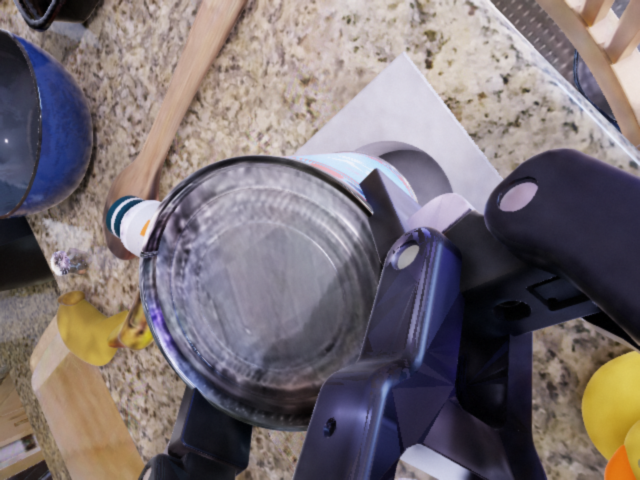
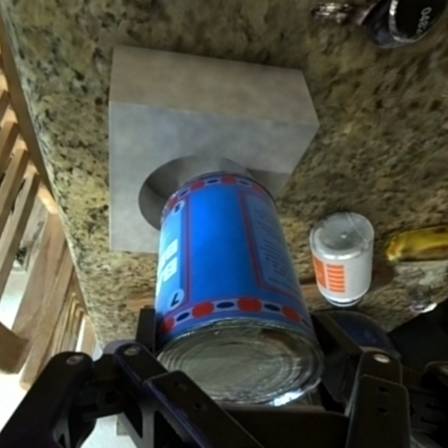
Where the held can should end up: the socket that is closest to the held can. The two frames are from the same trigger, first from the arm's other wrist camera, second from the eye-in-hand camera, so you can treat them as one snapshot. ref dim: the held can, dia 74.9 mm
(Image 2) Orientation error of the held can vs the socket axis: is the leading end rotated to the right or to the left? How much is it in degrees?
right, 0.5°

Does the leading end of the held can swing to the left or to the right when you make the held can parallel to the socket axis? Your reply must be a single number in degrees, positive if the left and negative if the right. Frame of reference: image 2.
0.5

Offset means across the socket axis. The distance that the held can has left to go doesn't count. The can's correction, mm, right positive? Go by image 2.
-13 mm

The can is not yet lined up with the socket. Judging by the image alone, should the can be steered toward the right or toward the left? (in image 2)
Toward the left

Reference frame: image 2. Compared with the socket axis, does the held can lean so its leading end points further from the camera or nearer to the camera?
further

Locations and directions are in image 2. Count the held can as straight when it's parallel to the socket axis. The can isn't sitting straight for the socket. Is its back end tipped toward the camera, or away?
Toward

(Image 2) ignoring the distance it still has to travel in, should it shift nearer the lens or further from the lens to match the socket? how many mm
nearer the lens, 7 mm

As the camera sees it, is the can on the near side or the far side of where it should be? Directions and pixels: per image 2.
the far side
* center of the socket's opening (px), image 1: (381, 212)
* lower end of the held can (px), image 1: (347, 223)
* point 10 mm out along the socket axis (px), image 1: (375, 212)
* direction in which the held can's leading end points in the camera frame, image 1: [0.26, -0.23, 0.94]
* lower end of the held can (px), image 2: (217, 225)
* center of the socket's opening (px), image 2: (196, 202)
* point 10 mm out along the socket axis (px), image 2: (197, 214)
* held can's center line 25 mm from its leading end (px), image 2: (220, 250)
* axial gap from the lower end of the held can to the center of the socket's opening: 15 mm
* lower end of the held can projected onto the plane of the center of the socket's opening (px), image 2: (216, 207)
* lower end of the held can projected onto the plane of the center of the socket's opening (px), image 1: (359, 222)
